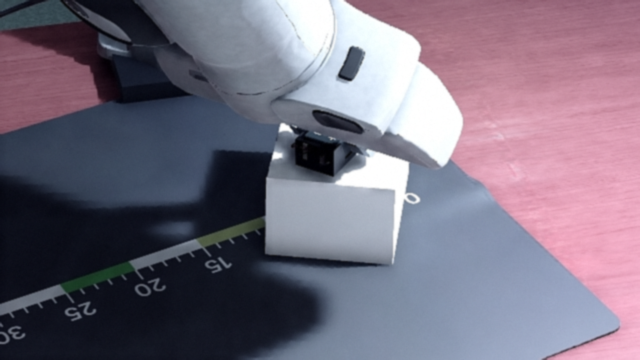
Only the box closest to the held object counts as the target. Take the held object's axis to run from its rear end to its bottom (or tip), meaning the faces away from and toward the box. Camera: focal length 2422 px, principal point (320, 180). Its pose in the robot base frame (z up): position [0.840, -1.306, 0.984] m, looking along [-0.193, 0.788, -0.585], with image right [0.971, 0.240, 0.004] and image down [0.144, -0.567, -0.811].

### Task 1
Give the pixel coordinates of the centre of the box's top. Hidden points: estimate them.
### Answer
(340, 136)
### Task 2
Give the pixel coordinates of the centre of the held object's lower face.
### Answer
(335, 150)
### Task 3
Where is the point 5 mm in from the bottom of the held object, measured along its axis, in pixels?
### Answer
(335, 144)
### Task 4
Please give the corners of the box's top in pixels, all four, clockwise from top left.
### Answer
(288, 88), (412, 97), (395, 188), (265, 178)
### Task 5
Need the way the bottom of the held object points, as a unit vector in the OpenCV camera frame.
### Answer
[0.00, 0.82, 0.57]
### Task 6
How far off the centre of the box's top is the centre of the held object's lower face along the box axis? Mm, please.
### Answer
1.9 mm
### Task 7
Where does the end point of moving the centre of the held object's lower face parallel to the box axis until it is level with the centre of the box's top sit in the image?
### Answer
(335, 152)
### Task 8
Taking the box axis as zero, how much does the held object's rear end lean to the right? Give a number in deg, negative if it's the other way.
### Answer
0
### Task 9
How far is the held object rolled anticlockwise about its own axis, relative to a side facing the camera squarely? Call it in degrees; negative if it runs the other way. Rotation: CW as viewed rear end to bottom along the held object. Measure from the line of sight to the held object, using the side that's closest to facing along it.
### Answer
-29
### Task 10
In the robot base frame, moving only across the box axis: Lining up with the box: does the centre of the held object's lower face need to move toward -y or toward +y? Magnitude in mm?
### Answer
+y, 18.7 mm
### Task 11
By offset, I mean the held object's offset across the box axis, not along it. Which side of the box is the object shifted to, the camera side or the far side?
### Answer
The camera side, 18.4 mm.
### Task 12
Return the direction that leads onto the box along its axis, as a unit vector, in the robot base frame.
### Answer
[0.00, 0.00, -1.00]
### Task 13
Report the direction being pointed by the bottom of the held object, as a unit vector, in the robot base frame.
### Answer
[0.01, -0.01, -1.00]
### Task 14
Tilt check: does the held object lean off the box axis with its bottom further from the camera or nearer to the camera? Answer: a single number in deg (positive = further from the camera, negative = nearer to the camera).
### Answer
-1
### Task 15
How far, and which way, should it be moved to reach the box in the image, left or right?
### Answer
3.5 mm right
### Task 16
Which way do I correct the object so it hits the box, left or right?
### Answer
right
